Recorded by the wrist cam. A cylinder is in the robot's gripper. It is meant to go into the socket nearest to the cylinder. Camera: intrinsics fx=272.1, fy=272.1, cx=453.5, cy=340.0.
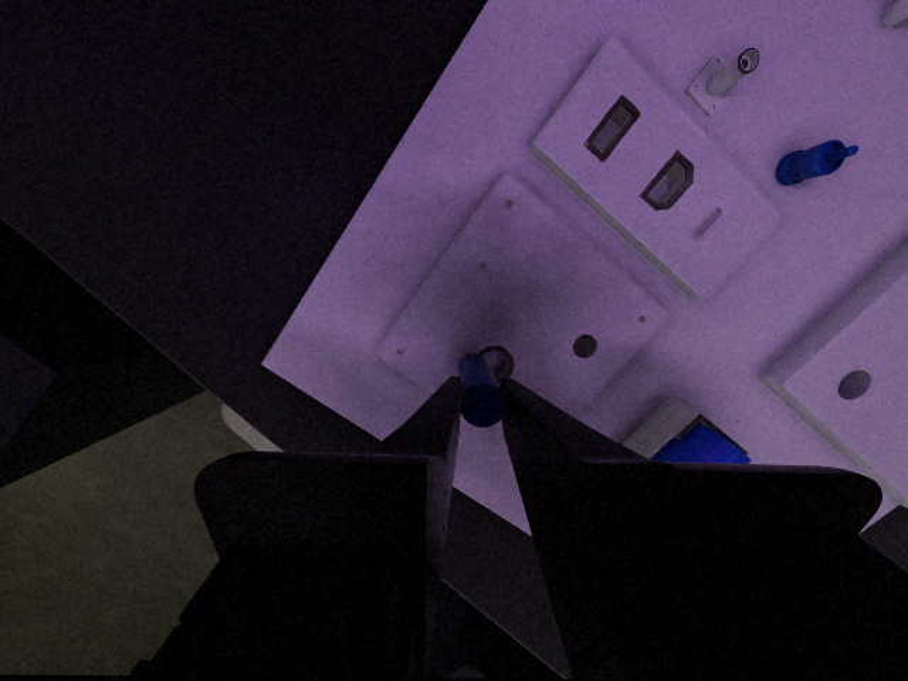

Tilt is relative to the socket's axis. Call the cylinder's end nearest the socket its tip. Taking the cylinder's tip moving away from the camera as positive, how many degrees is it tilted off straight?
4°
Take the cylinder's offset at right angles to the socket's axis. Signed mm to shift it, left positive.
-11.1 mm
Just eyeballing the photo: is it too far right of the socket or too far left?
It's too far left.
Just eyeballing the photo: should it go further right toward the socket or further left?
It should go further right.
